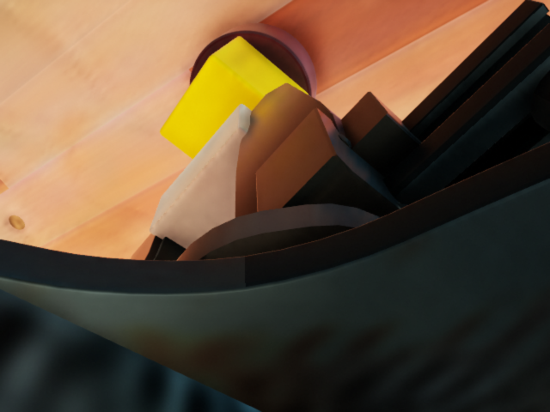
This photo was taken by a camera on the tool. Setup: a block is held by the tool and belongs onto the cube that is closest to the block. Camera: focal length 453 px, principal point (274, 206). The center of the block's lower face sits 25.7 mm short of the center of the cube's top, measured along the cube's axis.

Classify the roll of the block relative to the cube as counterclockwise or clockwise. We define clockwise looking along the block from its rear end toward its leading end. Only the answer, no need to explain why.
clockwise

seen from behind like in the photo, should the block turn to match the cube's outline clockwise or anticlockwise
anticlockwise

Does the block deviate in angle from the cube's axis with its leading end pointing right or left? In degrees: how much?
left, 13°

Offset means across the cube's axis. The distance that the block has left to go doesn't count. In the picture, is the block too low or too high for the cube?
It's too low in the picture.

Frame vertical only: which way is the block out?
Toward the bottom
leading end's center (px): (250, 190)
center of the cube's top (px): (224, 129)
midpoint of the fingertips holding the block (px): (241, 189)
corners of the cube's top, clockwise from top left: (210, 52), (298, 125), (237, 195), (156, 133)
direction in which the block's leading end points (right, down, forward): [-0.05, -0.50, 0.87]
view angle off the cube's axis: 27°
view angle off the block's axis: 28°
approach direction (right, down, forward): [0.18, -0.50, 0.85]
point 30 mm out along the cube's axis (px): (185, 179)
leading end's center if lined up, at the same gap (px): (192, 170)
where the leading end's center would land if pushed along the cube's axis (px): (272, 145)
